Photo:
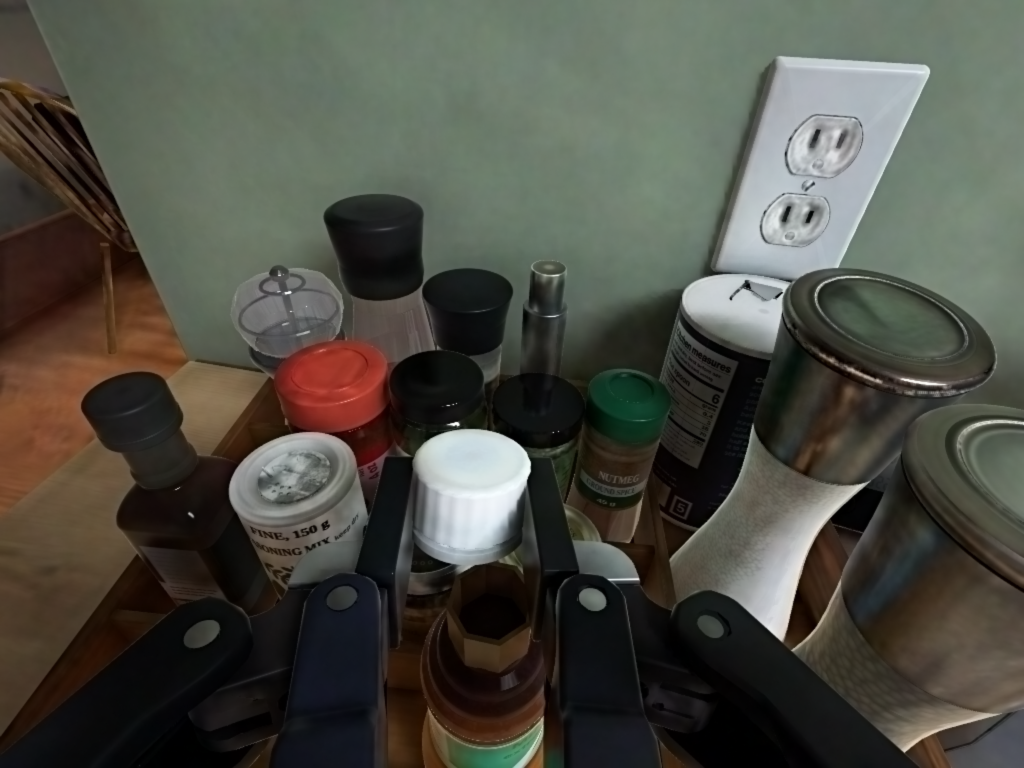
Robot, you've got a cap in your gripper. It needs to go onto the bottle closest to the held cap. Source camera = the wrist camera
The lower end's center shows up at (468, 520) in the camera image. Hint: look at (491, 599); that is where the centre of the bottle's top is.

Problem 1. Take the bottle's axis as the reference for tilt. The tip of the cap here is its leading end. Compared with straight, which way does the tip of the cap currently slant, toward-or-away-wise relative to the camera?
Toward the camera
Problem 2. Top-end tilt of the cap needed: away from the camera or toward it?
The top end needs tilting 12.8° toward the camera.
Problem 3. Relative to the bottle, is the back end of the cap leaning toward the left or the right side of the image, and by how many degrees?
Toward the right side, 3.3 degrees
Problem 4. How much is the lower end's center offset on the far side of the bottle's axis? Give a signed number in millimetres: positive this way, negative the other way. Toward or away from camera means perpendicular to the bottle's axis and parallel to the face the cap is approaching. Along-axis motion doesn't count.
7
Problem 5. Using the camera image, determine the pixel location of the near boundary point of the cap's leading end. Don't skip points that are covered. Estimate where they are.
(468, 566)
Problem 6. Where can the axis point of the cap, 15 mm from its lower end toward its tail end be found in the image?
(471, 472)
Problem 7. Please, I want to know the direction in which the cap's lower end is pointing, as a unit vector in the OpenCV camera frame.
[-0.08, 0.90, 0.44]
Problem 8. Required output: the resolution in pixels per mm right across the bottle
3.7
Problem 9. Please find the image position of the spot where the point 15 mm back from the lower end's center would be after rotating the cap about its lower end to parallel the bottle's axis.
(467, 481)
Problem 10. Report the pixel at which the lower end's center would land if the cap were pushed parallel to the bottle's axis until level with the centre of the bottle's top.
(470, 574)
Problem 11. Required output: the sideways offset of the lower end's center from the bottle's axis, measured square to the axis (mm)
9 mm
